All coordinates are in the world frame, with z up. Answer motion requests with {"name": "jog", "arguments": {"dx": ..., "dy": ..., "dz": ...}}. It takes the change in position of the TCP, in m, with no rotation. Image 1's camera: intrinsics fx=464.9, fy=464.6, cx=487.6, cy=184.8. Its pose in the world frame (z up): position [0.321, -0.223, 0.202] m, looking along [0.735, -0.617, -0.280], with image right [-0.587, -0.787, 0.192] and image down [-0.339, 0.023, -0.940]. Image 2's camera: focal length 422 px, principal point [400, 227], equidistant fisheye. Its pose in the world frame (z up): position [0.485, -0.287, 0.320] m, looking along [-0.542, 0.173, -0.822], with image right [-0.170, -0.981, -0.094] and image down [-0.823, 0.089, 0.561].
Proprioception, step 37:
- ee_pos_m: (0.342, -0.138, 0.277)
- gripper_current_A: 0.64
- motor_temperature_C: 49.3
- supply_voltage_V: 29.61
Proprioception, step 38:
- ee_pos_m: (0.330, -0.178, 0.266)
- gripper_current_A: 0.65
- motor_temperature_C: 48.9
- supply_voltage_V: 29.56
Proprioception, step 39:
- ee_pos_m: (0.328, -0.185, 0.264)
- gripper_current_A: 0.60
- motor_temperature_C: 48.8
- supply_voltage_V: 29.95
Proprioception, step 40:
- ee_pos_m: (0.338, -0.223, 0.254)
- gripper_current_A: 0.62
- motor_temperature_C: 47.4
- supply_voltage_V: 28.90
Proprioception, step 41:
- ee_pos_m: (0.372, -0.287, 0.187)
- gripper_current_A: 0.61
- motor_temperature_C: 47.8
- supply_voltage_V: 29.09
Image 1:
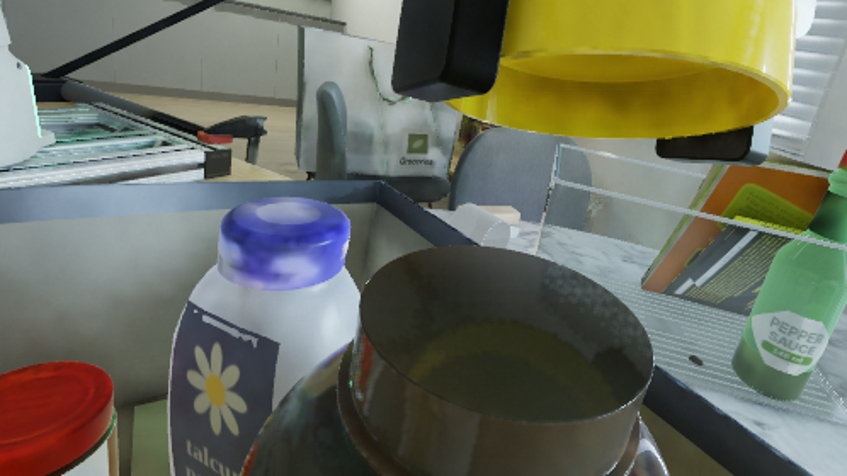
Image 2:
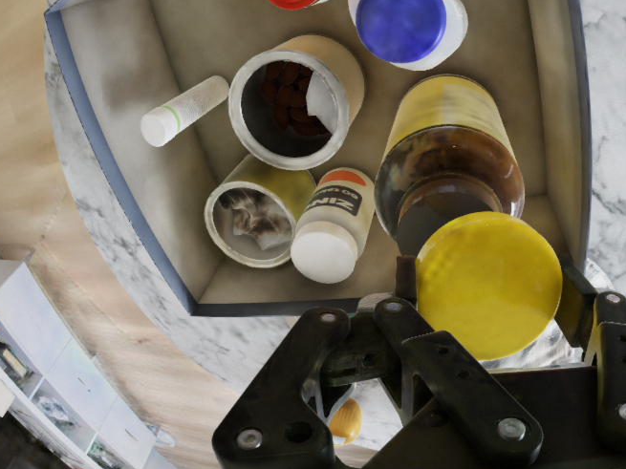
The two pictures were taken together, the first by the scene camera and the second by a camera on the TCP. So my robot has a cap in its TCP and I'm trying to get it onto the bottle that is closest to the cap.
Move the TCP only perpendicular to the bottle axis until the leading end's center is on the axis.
{"name": "jog", "arguments": {"dx": -0.003, "dy": 0.014, "dz": 0.000}}
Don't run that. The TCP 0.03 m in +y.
{"name": "jog", "arguments": {"dx": 0.000, "dy": 0.030, "dz": 0.000}}
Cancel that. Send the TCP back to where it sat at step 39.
{"name": "jog", "arguments": {"dx": -0.044, "dy": 0.102, "dz": 0.077}}
